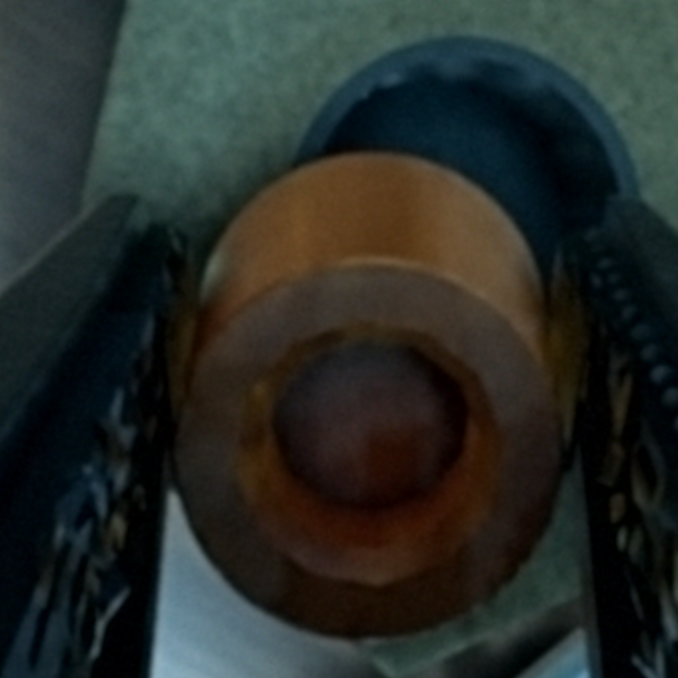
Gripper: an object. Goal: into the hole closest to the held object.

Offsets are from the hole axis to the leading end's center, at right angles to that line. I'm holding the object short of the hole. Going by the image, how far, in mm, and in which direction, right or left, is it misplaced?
10.4 mm, left

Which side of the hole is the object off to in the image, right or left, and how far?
Left, 10.4 mm

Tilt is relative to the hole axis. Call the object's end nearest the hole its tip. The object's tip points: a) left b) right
b

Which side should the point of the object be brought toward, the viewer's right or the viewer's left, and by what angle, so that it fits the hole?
The viewer's left, 9.5°

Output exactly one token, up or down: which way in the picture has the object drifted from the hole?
down

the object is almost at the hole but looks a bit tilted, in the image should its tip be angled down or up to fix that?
its tip should be angled down.

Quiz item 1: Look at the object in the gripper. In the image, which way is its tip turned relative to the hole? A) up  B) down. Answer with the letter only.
A
